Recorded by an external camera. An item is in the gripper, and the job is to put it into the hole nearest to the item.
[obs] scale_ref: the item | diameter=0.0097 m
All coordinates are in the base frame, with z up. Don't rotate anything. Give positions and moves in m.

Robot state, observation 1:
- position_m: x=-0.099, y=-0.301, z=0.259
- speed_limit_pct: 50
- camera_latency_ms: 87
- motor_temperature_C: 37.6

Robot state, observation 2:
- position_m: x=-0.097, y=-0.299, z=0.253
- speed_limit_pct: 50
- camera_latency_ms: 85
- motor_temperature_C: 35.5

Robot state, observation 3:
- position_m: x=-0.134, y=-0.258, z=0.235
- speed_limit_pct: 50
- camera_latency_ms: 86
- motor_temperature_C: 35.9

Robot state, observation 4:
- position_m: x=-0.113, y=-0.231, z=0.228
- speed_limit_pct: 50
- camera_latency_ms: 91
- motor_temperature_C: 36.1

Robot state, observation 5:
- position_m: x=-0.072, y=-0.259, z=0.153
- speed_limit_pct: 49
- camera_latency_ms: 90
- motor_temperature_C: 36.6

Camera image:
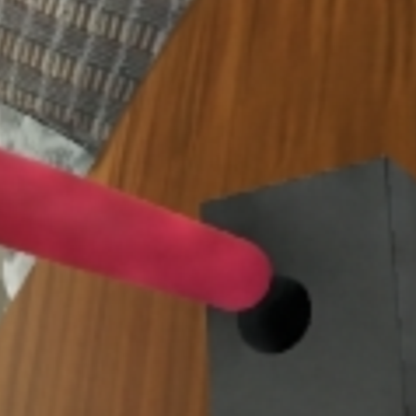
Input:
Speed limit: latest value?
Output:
49%

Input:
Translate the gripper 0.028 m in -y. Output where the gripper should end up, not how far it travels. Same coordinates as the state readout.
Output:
x=-0.072, y=-0.287, z=0.153

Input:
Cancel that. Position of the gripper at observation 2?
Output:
x=-0.097, y=-0.299, z=0.253
